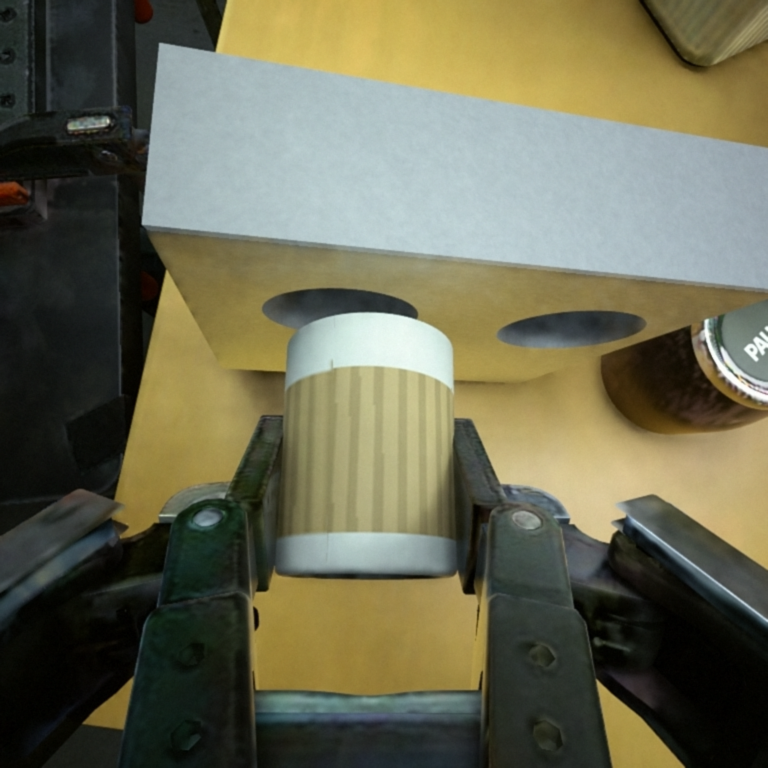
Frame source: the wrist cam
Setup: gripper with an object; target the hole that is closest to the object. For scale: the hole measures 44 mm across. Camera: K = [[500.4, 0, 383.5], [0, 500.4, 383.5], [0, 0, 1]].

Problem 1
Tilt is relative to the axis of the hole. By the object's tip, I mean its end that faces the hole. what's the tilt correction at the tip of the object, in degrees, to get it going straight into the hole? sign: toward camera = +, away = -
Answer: +14°

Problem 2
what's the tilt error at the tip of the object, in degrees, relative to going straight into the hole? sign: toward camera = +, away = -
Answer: -14°

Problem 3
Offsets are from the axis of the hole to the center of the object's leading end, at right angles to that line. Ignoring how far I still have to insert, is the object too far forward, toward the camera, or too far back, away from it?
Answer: It's too far forward.

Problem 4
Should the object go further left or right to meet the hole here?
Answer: left

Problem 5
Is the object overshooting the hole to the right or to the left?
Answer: right

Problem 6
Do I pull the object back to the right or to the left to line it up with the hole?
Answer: left
